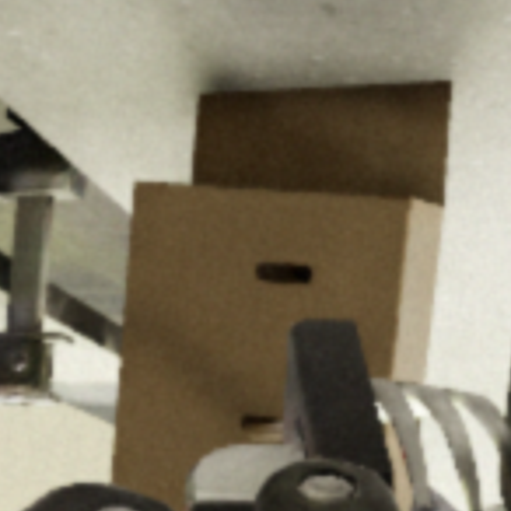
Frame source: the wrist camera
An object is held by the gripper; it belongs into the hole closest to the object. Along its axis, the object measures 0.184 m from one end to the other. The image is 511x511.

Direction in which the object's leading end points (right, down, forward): [-0.02, 0.01, 1.00]
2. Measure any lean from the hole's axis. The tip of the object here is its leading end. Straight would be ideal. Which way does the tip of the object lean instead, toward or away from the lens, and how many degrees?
Away from the lens, 24°
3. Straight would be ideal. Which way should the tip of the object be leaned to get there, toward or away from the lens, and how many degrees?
Toward the lens, 24°
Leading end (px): (263, 437)
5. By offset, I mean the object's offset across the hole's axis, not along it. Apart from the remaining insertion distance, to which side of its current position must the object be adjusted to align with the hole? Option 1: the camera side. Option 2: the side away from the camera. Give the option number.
1
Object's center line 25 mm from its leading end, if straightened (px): (229, 448)
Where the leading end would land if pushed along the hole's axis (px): (264, 436)
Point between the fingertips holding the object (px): (425, 399)
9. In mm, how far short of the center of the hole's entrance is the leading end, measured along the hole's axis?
Hard to tell from this far: about 0 to 10 mm. A closer look would help.
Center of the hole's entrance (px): (268, 427)
